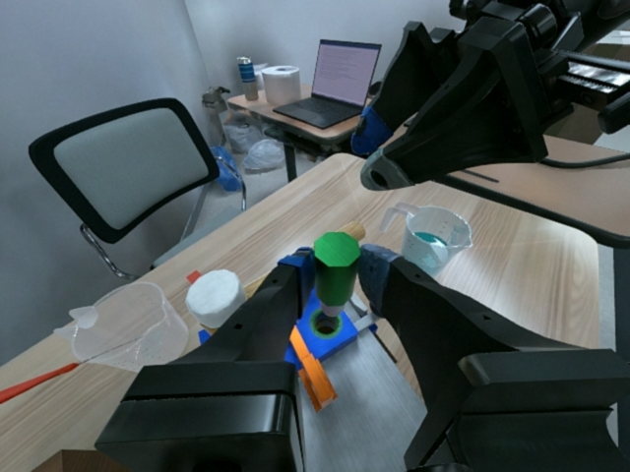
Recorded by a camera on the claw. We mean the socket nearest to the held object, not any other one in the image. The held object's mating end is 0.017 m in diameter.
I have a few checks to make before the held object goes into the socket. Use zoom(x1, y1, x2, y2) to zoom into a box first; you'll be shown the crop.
zoom(250, 240, 390, 380)
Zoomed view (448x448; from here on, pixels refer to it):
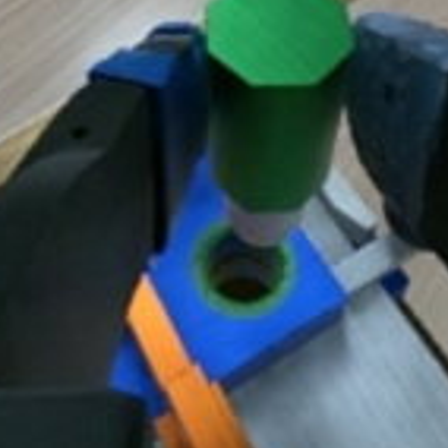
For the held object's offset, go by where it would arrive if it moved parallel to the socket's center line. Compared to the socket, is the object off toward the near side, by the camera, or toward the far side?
Toward the near side, 3.2 mm.
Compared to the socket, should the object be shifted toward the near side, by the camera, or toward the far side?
Toward the far side, 3.2 mm.
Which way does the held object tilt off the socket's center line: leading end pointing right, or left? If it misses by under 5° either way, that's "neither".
neither
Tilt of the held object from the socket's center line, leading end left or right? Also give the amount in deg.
0.8° left
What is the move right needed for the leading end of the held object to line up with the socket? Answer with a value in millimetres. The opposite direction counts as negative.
-4.5
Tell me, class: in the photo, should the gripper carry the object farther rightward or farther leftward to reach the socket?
It should carry it farther leftward.
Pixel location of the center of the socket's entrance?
(243, 263)
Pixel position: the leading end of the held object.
(263, 214)
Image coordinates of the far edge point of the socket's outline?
(244, 226)
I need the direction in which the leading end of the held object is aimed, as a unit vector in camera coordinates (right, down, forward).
[0.02, 0.68, 0.73]
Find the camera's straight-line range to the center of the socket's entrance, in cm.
19.5 cm
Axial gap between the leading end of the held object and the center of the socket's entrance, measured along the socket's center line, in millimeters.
33.1 mm
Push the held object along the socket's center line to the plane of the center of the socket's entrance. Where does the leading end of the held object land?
(260, 277)
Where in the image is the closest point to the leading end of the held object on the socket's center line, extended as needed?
(243, 200)
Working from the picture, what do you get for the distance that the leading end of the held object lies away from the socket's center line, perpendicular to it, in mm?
5.5
